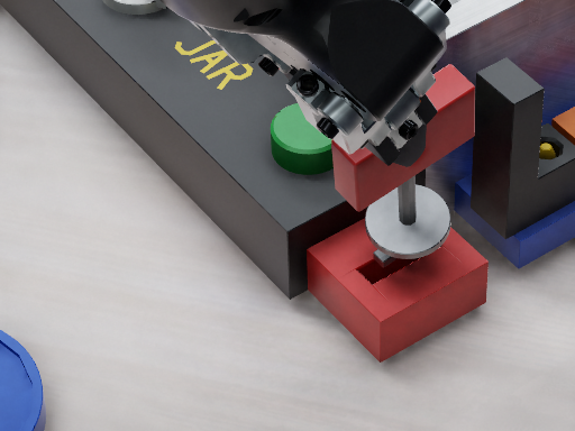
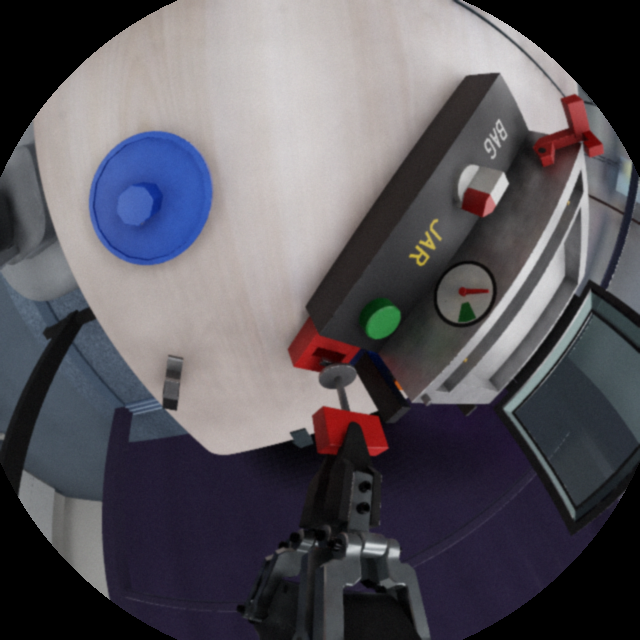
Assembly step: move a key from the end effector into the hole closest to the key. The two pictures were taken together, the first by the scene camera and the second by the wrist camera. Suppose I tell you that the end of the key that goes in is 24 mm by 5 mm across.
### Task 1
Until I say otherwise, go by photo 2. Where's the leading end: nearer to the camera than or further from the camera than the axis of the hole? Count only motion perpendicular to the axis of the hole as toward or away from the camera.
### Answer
Further
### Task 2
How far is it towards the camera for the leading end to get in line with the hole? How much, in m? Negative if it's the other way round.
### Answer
+0.003
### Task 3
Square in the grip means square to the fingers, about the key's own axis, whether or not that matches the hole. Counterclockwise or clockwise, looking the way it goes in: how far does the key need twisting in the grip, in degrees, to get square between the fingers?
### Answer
counterclockwise, 6 degrees
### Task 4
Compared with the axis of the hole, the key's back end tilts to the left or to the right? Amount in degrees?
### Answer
10° left
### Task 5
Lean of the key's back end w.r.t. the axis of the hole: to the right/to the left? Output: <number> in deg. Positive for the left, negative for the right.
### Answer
+10
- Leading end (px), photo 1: (408, 245)
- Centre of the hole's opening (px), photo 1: (399, 257)
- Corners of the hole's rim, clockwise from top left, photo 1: (357, 269), (426, 231), (441, 245), (372, 283)
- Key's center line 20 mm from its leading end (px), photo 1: (407, 209)
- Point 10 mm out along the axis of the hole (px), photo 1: (399, 234)
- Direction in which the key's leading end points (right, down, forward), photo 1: [0.07, 0.57, 0.82]
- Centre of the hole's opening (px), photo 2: (330, 355)
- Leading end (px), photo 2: (333, 361)
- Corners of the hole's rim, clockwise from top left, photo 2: (318, 347), (346, 355), (340, 362), (312, 355)
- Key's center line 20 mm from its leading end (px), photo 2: (339, 384)
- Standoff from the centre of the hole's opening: 0.005 m
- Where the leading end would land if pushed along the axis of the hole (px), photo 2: (331, 357)
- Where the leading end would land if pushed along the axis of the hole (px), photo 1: (408, 256)
